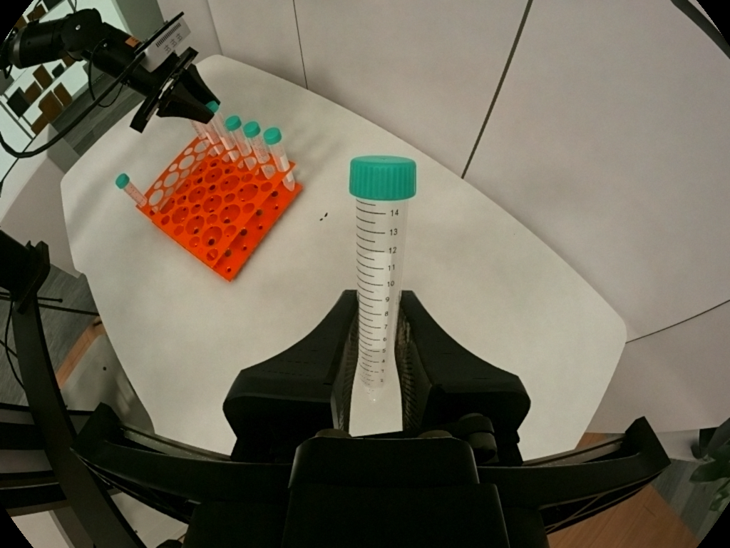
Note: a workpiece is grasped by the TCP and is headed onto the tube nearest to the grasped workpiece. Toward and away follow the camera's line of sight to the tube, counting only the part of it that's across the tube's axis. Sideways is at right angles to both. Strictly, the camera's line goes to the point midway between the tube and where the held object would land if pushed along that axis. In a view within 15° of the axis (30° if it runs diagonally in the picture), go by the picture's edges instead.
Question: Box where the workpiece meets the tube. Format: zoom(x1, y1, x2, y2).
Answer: zoom(160, 80, 260, 180)
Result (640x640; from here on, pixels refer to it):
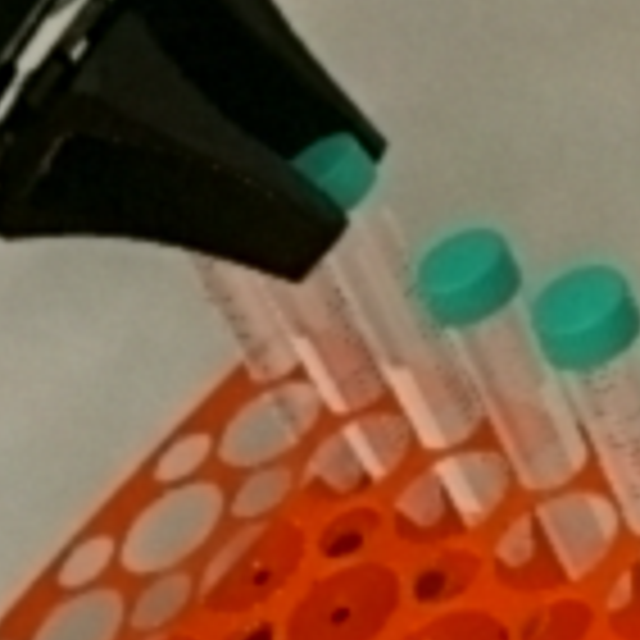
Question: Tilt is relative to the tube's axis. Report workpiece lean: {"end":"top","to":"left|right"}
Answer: {"end":"top","to":"left"}
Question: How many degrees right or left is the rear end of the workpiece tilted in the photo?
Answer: 8° left.
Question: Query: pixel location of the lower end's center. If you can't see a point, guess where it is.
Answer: [336, 198]
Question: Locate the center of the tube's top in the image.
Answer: [356, 229]
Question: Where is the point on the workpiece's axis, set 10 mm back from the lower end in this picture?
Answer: [313, 165]
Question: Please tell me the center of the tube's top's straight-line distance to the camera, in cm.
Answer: 44.0 cm
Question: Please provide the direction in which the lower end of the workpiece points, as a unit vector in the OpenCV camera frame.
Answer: [0.17, 0.35, 0.92]
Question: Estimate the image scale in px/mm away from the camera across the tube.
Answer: 2.2
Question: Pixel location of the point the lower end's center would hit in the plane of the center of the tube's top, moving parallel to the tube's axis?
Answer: [349, 223]
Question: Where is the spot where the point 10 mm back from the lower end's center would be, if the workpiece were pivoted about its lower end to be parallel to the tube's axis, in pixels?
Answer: [319, 163]
